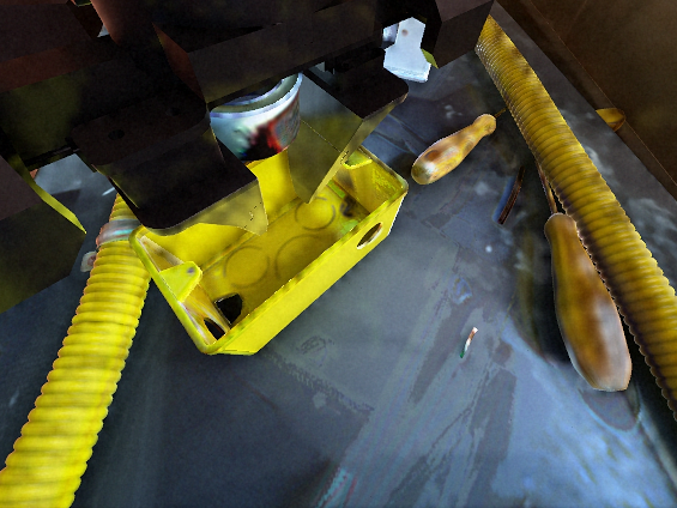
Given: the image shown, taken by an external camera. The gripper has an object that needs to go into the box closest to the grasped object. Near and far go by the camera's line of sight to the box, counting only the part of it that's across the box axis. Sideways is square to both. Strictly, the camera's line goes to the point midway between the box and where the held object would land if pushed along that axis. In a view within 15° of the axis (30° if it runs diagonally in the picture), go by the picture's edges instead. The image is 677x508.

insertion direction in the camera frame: [-0.03, 0.51, 0.86]
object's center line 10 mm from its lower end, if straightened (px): (243, 101)
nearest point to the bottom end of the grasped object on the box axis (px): (259, 160)
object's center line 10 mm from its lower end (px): (243, 102)
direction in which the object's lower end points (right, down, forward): [-0.04, 0.46, 0.89]
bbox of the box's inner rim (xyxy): [132, 119, 406, 347]
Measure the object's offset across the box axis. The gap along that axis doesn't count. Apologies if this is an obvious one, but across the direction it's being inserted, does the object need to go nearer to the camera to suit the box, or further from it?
nearer
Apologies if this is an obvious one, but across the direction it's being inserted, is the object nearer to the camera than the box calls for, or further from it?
further
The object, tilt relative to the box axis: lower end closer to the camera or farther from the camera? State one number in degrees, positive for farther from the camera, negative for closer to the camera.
3
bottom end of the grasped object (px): (251, 122)
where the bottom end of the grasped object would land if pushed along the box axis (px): (270, 174)
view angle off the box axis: 36 degrees
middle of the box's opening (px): (278, 208)
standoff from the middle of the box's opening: 32 mm
